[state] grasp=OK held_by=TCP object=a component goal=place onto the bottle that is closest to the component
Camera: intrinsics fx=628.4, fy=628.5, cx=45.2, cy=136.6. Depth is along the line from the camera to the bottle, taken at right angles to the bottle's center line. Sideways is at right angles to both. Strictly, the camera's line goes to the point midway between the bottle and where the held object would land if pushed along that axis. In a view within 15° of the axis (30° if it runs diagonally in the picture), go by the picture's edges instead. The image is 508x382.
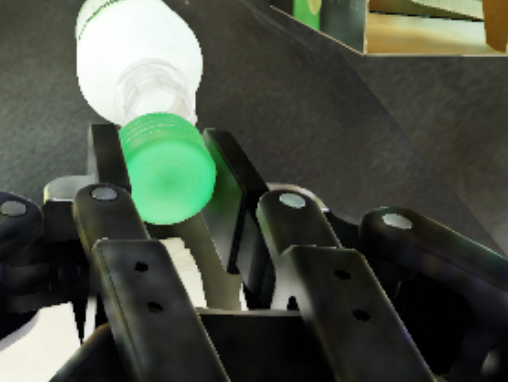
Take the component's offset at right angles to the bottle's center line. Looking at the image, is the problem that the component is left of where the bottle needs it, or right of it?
It's left of it.
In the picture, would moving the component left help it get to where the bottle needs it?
No
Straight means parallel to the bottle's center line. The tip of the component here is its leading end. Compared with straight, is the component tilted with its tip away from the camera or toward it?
It's tilted with its tip toward the camera.
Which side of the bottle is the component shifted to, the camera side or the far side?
The far side, 4 mm.
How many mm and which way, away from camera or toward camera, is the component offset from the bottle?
4 mm away from the camera.
